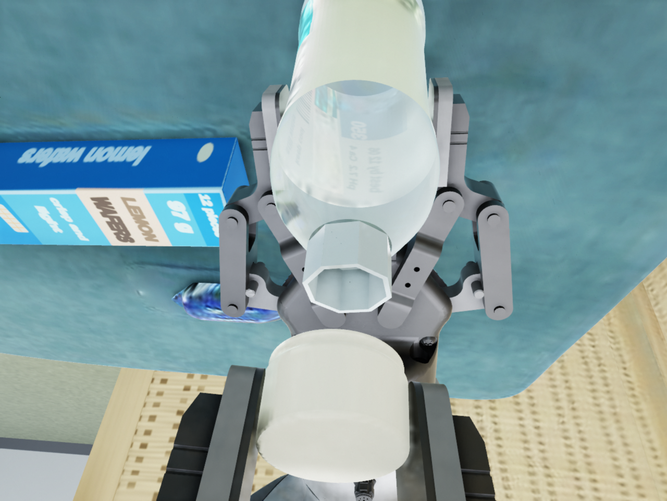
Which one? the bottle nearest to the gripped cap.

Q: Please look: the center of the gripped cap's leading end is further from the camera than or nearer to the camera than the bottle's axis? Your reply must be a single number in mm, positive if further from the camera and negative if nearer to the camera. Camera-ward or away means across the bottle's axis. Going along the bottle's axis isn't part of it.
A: -12.5
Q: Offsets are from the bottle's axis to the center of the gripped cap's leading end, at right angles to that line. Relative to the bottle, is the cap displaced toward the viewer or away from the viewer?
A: Toward the viewer
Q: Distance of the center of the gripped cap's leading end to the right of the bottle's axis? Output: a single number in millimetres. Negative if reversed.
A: -1.7
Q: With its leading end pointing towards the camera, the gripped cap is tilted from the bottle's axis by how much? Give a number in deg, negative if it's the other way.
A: -8
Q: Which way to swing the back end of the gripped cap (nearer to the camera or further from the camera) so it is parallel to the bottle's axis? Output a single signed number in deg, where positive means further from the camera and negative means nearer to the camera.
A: 8
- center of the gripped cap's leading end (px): (336, 369)
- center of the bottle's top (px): (347, 290)
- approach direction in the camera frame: [0.06, -0.78, 0.62]
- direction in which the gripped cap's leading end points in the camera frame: [0.05, -0.68, 0.73]
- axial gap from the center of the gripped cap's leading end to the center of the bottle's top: 29.5 mm
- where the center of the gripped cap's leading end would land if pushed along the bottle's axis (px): (342, 263)
